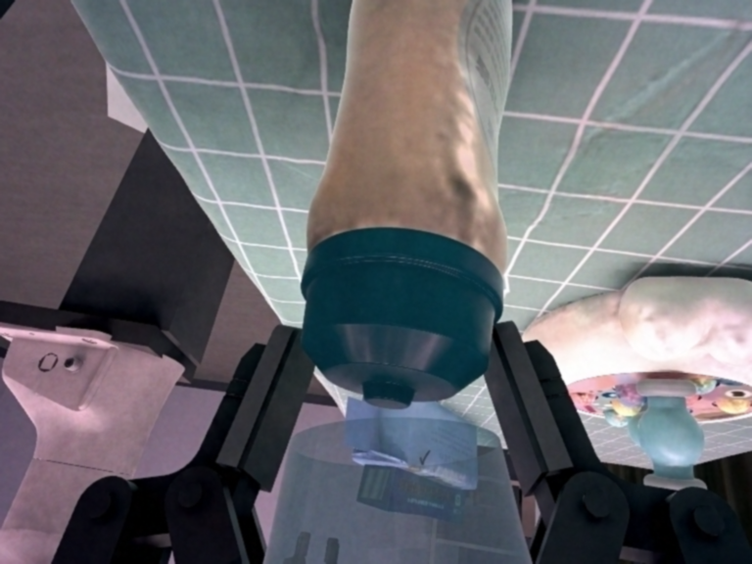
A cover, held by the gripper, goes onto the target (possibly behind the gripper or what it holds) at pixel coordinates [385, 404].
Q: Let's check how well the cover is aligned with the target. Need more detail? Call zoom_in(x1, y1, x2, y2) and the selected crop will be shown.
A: zoom_in(260, 244, 580, 564)
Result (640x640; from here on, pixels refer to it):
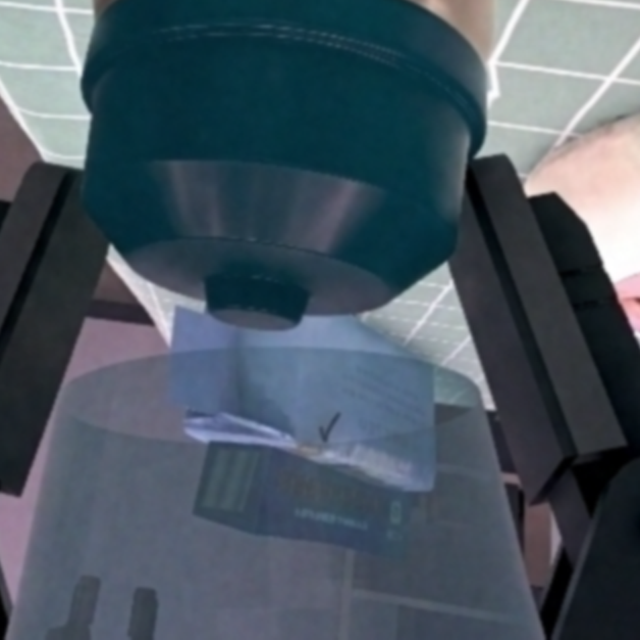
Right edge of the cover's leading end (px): (476, 405)
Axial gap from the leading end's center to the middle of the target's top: 0.72 cm
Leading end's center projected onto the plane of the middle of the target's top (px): (276, 342)
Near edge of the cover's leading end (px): (275, 346)
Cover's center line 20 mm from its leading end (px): (271, 604)
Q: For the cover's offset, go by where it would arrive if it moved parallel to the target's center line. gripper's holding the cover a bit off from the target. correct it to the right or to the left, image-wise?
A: to the left
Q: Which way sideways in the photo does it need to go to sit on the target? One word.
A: left
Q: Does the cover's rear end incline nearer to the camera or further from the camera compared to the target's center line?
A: Nearer
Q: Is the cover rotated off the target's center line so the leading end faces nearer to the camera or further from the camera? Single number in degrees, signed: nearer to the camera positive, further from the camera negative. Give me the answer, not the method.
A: -5
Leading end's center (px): (267, 404)
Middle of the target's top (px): (251, 320)
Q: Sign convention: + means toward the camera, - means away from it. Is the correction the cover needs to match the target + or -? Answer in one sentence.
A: The correction is +.
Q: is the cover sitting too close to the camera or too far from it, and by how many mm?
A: too far from the camera, 9.4 mm
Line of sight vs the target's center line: 78°
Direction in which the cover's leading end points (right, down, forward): [0.00, -0.85, 0.52]
